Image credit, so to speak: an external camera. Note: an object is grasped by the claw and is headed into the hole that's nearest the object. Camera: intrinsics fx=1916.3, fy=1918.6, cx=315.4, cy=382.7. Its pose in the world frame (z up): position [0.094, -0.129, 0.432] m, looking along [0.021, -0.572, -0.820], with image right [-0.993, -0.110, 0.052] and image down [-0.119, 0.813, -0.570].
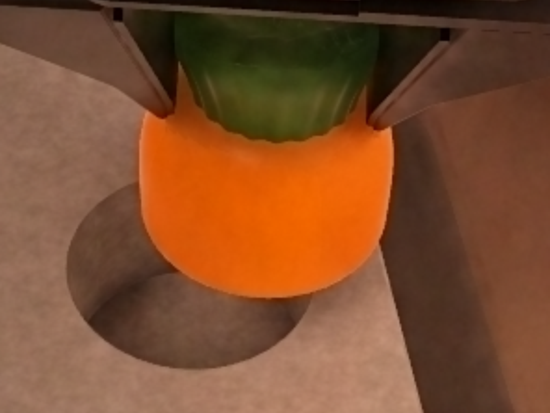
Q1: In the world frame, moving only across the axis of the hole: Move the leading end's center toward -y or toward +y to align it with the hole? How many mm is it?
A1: 5.9 mm +y

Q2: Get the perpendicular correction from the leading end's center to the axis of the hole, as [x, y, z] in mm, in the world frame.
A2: [10.1, 5.9, 0.0]

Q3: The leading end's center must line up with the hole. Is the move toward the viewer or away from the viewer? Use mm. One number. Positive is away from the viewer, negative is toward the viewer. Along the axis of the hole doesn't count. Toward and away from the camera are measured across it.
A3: -4.7

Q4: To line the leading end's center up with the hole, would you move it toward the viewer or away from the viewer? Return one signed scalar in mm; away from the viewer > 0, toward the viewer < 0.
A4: -4.7

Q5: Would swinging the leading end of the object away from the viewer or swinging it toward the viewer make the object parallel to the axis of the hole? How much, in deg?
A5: 5° away

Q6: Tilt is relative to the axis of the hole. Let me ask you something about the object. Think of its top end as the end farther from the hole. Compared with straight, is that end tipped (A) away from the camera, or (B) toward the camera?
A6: A

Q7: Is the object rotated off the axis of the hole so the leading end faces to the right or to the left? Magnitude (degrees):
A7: 0°

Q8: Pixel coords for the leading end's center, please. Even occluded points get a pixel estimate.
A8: (263, 210)

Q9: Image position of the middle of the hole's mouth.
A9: (191, 267)

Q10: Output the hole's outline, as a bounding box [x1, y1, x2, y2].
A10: [66, 172, 315, 368]

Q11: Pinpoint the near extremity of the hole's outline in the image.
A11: (188, 370)

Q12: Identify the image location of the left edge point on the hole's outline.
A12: (65, 264)

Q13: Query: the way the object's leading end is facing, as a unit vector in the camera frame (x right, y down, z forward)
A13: [-0.05, 0.64, 0.76]

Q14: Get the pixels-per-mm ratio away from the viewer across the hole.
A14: 5.2

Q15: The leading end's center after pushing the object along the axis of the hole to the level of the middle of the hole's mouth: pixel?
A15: (262, 245)
